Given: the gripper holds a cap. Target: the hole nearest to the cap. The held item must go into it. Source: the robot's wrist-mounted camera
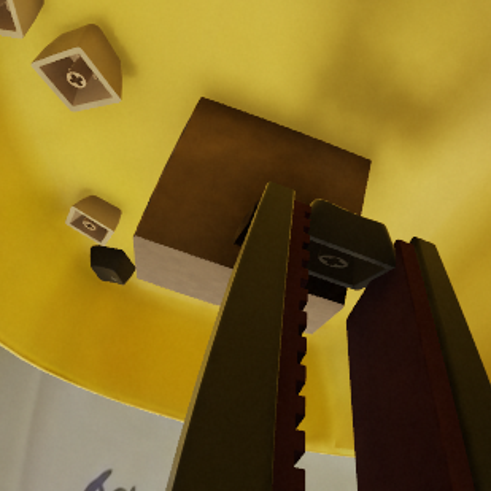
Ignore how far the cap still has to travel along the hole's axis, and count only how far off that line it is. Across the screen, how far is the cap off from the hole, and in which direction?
6.8 mm to the right
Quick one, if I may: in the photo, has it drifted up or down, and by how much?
Down, 4.8 mm
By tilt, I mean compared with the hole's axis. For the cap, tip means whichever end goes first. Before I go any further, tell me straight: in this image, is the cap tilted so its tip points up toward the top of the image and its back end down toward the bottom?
Yes
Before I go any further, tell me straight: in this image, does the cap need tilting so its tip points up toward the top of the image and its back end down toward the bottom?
No
